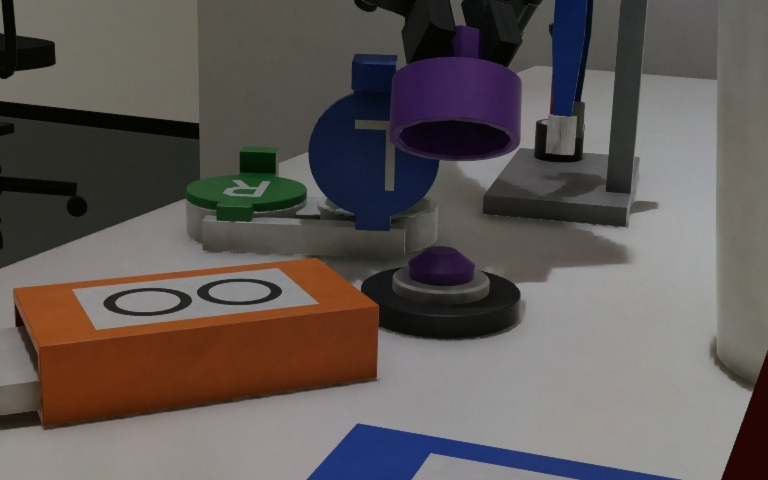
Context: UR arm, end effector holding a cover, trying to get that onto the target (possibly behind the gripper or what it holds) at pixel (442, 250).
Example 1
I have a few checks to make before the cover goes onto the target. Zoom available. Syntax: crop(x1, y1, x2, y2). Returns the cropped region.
crop(300, 50, 610, 360)
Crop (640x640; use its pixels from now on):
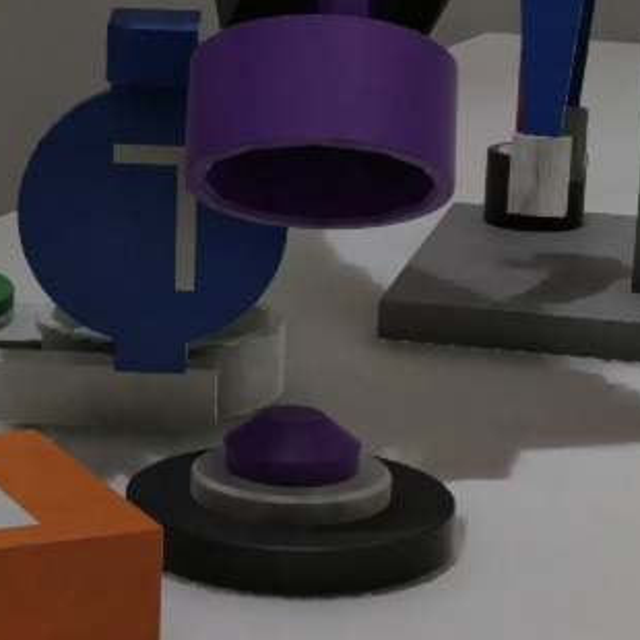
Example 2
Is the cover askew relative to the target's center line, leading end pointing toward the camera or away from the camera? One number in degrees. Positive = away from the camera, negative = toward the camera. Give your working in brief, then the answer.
If it were straight, the cover would be seen about 79° from end-on
It's seen about 109° from end-on
Its top leans 109 - 79 = 30° away from the camera, so its leading end points toward the camera
Answer: -30
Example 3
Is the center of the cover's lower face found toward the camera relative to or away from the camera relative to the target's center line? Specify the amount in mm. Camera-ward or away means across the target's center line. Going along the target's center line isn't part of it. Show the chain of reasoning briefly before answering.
Leading end at (318, 187), target at (293, 413)
Gap along the axis ≈ 33.3 mm
Pushed straight on, it lands at (308, 415)
Its miss has a component of 1.4 px toward the camera
Scale that way ≈ 1.95 px/mm
Offset = 1.4 / 1.95 = 0.7 mm
Answer: toward, 0.7 mm
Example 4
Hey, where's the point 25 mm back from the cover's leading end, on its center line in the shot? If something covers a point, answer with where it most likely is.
(325, 21)
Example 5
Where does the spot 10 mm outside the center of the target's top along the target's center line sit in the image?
(296, 346)
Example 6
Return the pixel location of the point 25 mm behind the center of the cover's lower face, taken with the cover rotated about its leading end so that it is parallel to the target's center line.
(326, 8)
